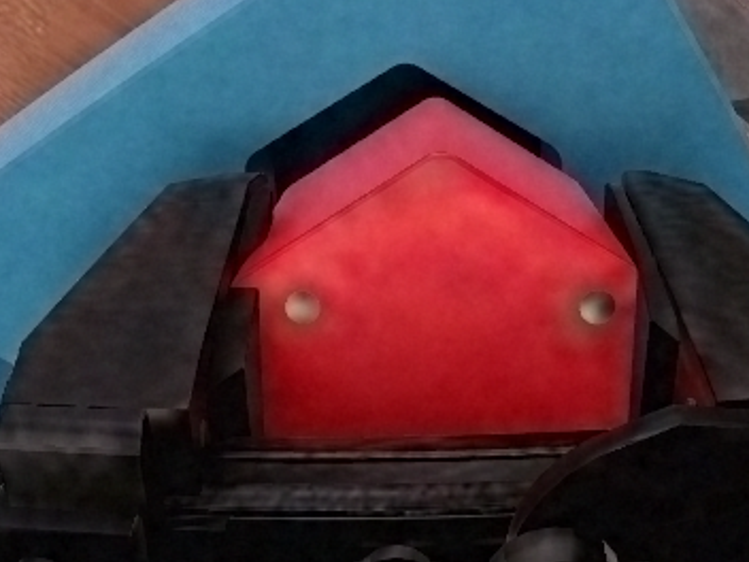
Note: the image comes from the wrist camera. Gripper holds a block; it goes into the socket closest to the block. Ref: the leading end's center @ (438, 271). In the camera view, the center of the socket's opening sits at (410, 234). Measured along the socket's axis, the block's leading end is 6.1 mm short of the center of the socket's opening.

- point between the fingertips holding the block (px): (436, 269)
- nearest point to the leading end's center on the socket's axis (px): (410, 258)
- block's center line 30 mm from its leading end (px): (443, 355)

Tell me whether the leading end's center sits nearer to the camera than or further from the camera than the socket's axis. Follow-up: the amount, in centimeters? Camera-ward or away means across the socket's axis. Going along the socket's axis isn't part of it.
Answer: further, 0.21 cm

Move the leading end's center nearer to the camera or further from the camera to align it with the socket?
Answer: nearer

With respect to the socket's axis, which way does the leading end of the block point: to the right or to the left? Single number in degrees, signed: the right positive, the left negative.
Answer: 0

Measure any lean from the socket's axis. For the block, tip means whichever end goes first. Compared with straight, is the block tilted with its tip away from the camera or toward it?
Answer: It's tilted with its tip away from the camera.
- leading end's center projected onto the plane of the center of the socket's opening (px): (436, 247)
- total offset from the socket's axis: 0.40 cm
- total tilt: 14°
